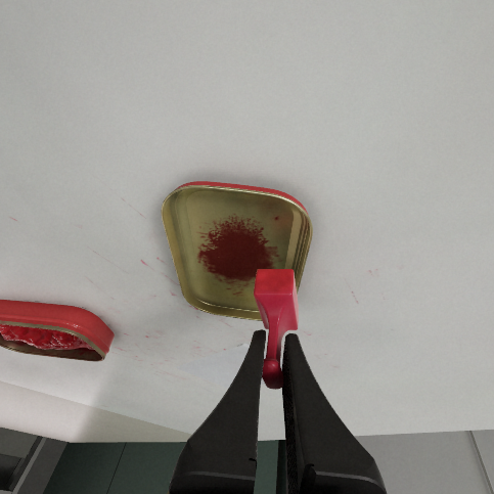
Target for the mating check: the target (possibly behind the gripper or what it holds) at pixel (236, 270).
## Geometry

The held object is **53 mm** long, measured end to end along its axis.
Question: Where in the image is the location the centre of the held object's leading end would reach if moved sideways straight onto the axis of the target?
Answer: (233,284)
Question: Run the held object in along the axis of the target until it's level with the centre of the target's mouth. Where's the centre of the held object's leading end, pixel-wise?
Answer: (280,273)
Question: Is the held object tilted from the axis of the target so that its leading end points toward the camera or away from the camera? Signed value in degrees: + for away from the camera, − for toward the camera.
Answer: -0.2
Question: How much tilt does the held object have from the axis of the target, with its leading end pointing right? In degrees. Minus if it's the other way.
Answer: -0.2
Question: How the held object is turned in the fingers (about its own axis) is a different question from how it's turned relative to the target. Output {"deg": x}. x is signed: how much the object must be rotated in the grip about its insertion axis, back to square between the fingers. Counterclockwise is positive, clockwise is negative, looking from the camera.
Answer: {"deg": -12.3}
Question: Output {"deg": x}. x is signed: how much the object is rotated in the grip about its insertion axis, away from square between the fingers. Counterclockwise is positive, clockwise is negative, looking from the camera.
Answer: {"deg": 12.3}
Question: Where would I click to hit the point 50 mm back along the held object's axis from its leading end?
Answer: (272,378)
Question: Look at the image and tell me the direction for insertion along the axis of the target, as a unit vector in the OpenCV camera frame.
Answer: [0.12, -0.67, 0.73]
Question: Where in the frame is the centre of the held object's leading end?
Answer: (279,288)
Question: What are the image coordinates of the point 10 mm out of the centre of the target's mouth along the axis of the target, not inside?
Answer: (233,283)
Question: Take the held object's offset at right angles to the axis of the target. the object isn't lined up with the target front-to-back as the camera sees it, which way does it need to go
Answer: back, away from the camera
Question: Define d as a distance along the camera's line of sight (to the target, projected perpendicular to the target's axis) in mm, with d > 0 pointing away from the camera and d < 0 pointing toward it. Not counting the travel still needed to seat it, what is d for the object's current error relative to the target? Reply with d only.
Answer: -3.9
